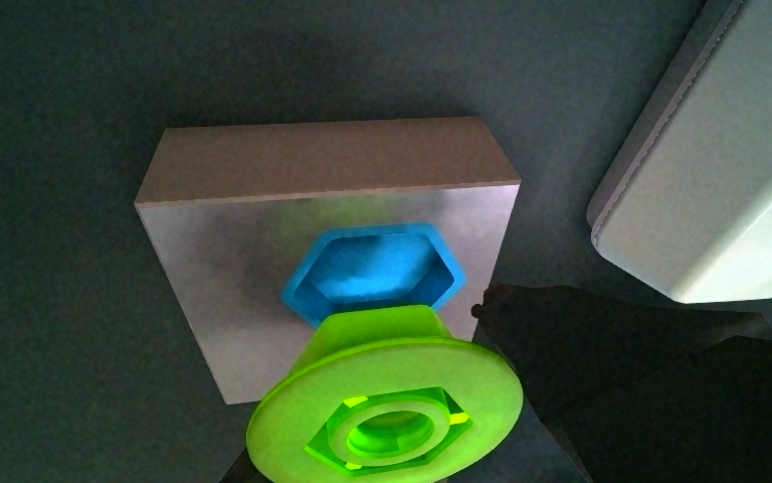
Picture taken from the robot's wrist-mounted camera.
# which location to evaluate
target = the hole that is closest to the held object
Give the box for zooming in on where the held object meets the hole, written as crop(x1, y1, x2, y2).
crop(200, 123, 560, 483)
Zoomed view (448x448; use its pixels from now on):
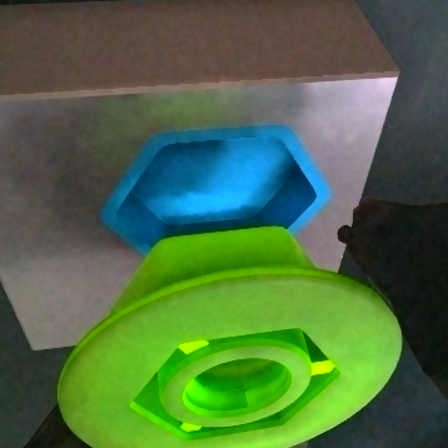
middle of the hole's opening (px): (218, 206)
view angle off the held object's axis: 54°
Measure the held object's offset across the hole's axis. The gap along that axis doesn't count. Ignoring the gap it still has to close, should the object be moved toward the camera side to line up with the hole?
Yes
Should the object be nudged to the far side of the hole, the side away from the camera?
No
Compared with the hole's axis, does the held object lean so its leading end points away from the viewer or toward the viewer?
away
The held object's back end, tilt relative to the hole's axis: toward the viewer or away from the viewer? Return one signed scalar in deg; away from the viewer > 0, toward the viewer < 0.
-6
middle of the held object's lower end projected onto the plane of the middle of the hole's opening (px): (208, 216)
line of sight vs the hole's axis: 50°
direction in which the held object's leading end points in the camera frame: [-0.17, -0.61, 0.78]
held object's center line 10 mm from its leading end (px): (235, 372)
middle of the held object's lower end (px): (220, 297)
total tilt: 6°
